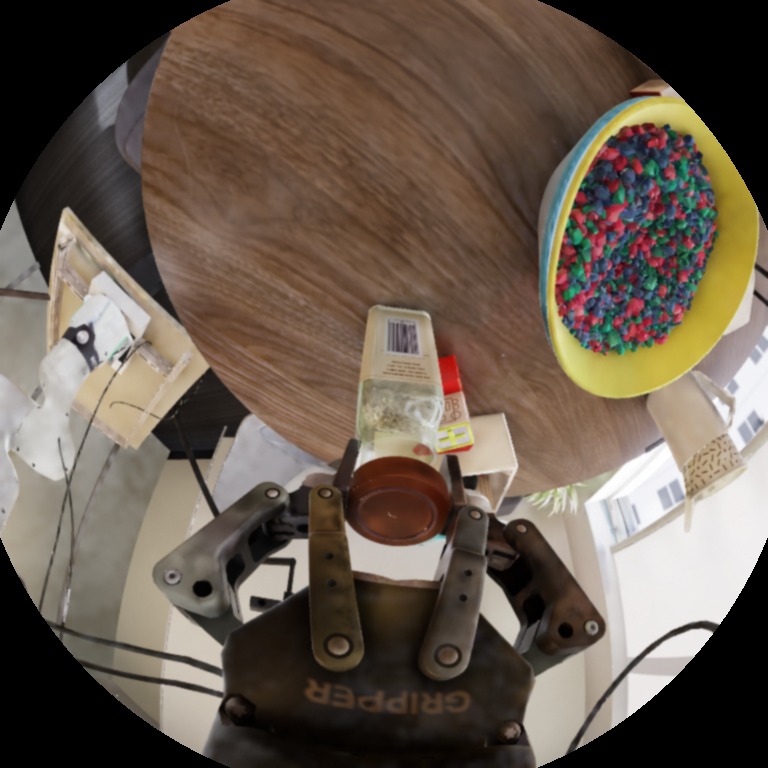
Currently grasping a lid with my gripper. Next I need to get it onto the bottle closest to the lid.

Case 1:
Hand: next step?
Swing the lid's back end 3° to the right and 24° further from the camera, pivoting on its leading end. Then slide it straight on.
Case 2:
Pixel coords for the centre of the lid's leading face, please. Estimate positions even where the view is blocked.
(397, 496)
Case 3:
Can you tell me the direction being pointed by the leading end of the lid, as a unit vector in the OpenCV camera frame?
[0.08, -0.37, 0.93]
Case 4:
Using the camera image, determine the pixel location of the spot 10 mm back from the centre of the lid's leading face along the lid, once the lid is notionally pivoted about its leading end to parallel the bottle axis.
(397, 517)
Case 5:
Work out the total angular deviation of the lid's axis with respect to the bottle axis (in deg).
24°
